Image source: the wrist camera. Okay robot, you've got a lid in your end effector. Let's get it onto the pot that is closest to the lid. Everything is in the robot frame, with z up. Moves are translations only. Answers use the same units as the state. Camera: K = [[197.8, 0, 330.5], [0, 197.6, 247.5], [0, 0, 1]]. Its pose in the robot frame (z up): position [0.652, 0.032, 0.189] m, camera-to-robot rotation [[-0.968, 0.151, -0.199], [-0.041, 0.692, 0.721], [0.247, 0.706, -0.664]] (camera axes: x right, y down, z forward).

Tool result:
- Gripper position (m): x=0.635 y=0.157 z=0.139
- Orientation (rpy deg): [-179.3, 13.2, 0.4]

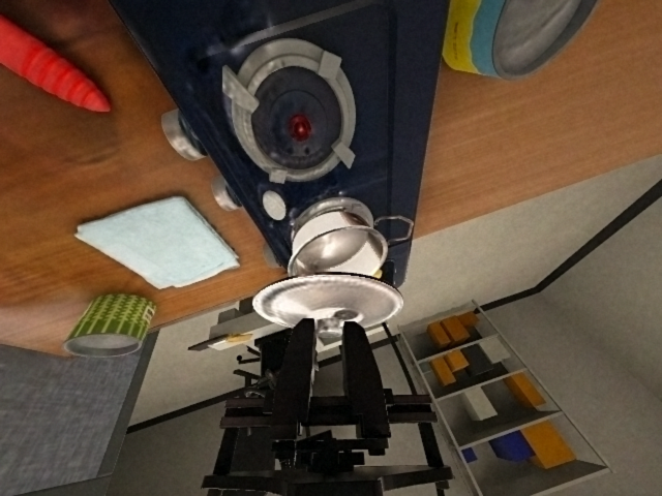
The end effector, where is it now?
x=0.635 y=0.157 z=0.139
